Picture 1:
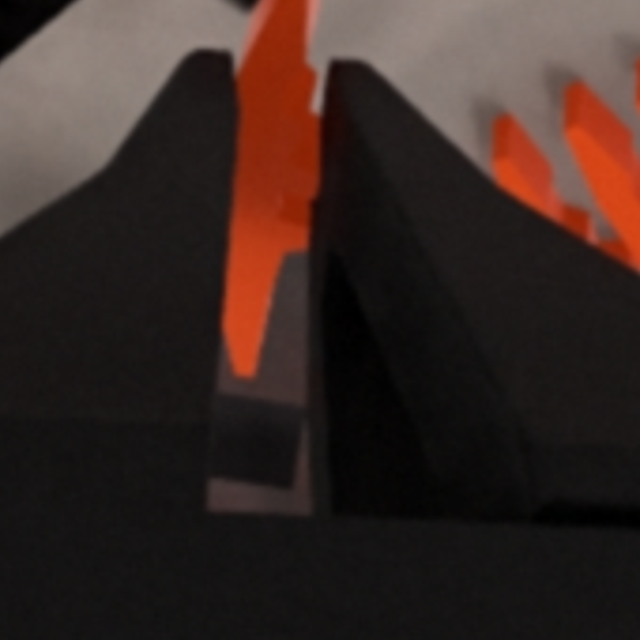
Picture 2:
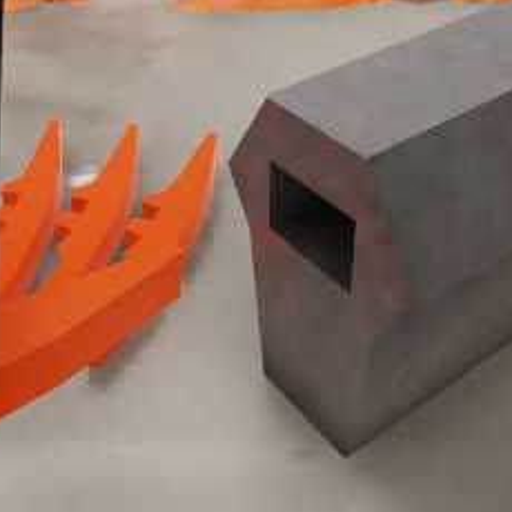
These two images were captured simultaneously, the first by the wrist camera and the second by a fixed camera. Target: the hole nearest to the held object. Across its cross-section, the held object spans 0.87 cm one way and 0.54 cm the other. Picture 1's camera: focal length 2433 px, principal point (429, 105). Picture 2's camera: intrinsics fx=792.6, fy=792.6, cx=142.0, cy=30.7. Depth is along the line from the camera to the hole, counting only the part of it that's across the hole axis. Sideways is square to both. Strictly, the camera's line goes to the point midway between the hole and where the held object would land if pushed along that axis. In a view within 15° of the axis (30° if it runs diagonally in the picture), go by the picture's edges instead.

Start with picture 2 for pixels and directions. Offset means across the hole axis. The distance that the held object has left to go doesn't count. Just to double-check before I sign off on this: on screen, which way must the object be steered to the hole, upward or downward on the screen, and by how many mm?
Downward, 1.6 mm

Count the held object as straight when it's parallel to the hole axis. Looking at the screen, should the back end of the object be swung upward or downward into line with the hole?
downward

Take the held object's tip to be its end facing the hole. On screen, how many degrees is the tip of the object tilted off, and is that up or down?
3°, down

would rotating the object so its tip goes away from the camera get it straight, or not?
no

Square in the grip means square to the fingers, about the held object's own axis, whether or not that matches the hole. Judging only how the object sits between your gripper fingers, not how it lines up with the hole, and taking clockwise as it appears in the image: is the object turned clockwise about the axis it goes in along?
Yes

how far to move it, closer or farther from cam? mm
farther, 1.3 mm

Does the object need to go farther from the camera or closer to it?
Farther from the camera, by 1.3 mm.

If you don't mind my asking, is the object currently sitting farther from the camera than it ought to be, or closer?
closer
